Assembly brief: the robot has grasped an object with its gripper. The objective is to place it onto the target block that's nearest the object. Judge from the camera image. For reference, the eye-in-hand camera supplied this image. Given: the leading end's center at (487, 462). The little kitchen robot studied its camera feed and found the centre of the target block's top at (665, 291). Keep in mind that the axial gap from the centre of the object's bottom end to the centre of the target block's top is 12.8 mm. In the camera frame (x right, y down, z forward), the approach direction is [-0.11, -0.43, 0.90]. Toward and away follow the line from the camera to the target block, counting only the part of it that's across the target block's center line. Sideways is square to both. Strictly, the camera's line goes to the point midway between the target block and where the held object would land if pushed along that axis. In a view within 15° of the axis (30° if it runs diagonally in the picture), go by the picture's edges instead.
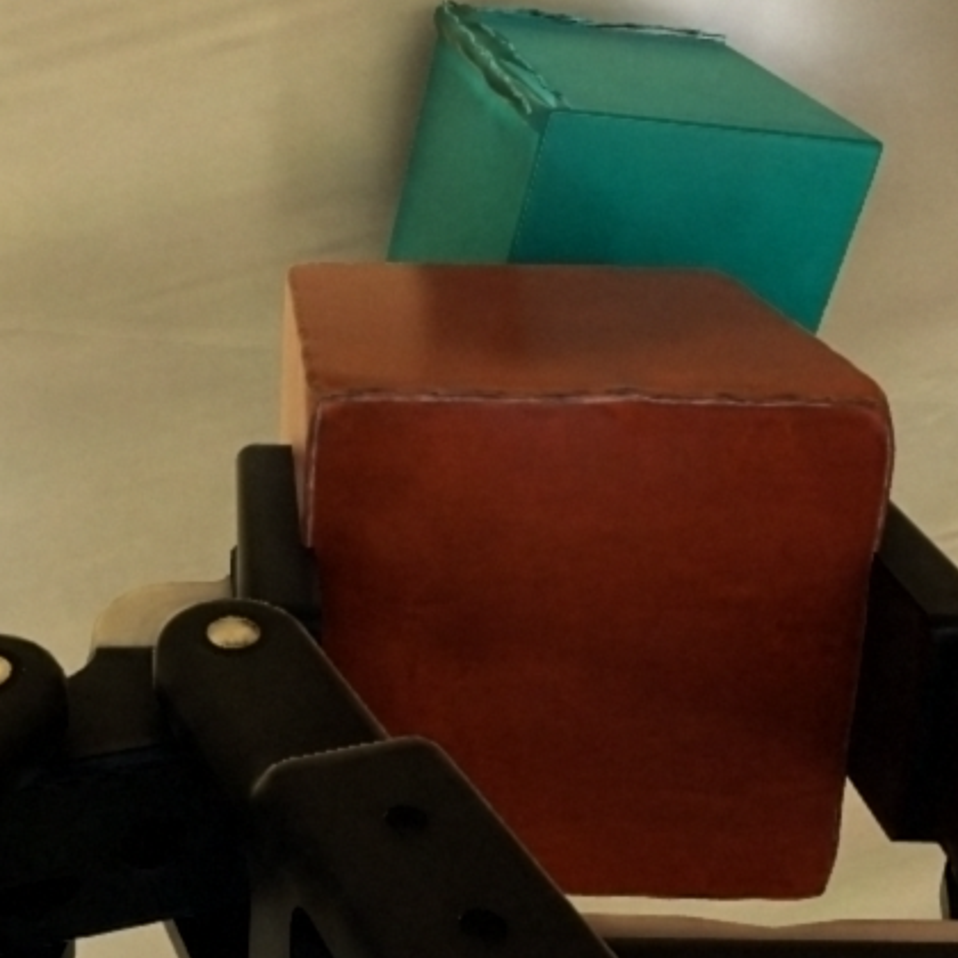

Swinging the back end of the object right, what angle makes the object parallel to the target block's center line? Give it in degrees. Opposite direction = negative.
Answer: 0
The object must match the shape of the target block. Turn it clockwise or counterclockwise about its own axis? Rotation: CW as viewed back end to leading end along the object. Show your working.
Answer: Across its leading end, its midline runs from (278, 459) to (699, 466)
Matched to the target block, that would run from (280, 433) to (694, 492)
So it's rolled about 8° counterclockwise
Answer: Clockwise
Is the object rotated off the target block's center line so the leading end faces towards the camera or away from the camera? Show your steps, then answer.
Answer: Leading end at (487, 462)
50 mm back along its center line: (585, 661)
If it were straight, that would be at (660, 744)
The difference has a component of 99.6 px towards the camera
At about 8.34 px/mm, that's 99.6 / 8.34 = 11.9 mm
Its back end leans asin(11.9 / 50) = 14° that way, so its leading end points away from the camera
Answer: Away
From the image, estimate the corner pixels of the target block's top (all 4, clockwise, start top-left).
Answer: (539, 103), (890, 141), (776, 455), (453, 433)
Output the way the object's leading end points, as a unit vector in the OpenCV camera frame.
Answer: [0.04, -0.26, 0.96]
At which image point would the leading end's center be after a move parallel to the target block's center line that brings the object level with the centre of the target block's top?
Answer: (455, 411)
